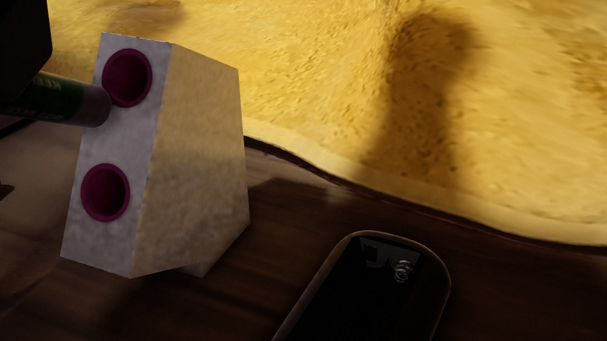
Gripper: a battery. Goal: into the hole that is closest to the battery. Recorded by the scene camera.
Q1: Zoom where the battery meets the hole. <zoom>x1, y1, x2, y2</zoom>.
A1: <zoom>0, 10, 230, 240</zoom>
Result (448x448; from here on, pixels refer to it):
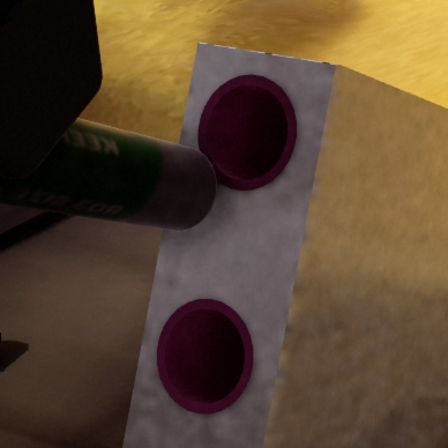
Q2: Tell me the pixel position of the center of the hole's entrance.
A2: [246, 132]
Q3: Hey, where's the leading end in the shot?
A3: [184, 189]
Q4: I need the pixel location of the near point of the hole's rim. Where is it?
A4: [286, 141]
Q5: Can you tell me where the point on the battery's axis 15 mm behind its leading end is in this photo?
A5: [96, 171]
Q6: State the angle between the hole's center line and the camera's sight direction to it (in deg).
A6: 36.3
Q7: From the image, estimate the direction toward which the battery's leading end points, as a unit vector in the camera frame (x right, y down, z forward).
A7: [0.33, 0.04, 0.94]
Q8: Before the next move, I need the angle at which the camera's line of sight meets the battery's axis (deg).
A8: 38.4
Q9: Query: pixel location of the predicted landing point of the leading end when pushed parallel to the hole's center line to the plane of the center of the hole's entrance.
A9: [211, 194]
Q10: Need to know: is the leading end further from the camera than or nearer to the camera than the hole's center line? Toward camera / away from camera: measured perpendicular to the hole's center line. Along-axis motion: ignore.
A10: Further
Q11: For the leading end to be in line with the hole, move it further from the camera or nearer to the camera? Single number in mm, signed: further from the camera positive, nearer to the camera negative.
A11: -3.2
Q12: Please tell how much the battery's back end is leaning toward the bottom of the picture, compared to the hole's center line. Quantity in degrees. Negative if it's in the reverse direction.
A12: -0.9
